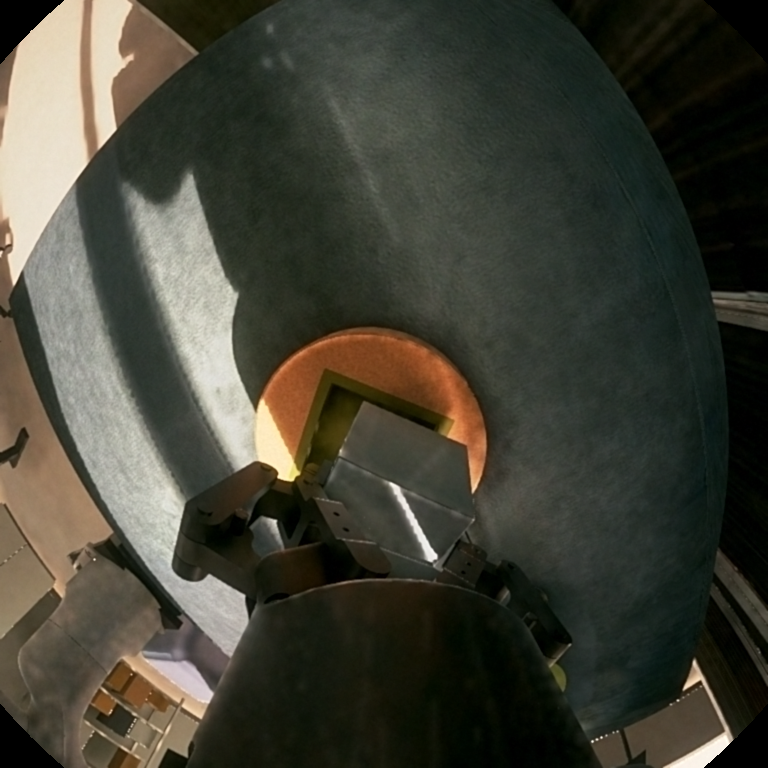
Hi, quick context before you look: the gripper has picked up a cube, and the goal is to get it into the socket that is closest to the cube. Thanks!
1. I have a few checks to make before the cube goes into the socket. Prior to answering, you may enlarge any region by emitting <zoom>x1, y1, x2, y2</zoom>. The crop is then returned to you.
<zoom>240, 350, 540, 650</zoom>
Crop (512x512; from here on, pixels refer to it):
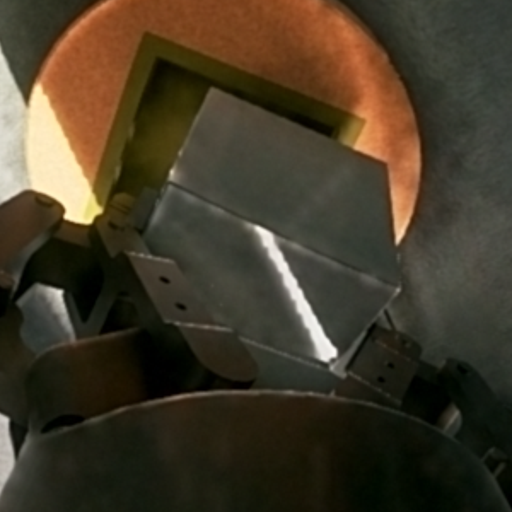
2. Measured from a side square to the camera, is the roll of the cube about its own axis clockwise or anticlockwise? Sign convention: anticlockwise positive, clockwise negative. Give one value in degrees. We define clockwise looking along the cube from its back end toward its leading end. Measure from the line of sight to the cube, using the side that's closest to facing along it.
-17
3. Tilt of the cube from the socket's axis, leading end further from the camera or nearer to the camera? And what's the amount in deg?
nearer, 1°
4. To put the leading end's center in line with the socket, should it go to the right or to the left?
left
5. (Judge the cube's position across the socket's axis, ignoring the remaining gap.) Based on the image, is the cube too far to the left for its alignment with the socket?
No
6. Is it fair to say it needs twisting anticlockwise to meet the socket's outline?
Yes
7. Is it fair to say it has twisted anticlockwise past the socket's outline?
No
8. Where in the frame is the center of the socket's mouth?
[213, 176]
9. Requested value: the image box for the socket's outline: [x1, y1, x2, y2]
[101, 54, 341, 279]
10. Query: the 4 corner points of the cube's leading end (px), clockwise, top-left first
[211, 85], [388, 162], [303, 298], [146, 234]
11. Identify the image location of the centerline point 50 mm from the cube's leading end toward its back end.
[248, 285]
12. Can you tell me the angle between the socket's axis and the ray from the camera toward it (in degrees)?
28°
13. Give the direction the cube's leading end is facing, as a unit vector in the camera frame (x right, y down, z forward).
[0.10, -0.28, 0.95]
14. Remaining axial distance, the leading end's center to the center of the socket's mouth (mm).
8.7 mm
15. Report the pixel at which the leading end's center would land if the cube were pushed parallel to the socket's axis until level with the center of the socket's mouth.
[263, 191]
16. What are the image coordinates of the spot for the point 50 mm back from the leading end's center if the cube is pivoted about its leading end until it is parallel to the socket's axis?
[248, 282]
